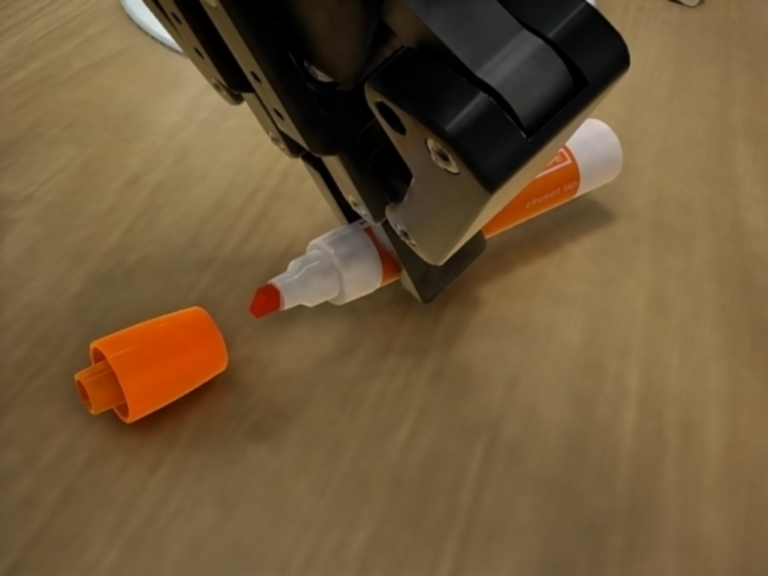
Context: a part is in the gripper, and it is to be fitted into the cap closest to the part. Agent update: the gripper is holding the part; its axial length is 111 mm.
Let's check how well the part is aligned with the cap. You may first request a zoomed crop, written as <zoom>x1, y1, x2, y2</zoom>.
<zoom>130, 210, 380, 460</zoom>
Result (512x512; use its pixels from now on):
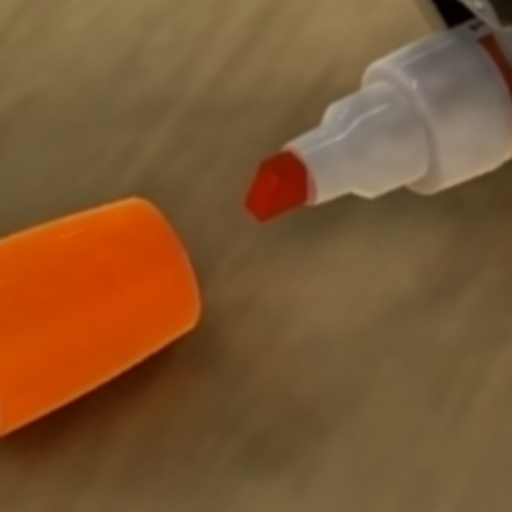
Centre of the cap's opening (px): (163, 262)
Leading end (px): (251, 203)
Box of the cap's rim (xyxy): [133, 205, 195, 318]
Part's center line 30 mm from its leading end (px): (477, 101)
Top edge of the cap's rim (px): (138, 206)
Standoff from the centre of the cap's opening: 11 mm
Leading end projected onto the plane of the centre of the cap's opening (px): (163, 242)
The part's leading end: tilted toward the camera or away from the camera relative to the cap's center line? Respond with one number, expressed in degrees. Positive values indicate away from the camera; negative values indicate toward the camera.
1
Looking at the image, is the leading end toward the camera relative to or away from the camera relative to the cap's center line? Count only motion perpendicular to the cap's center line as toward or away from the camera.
Toward
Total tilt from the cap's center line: 1°
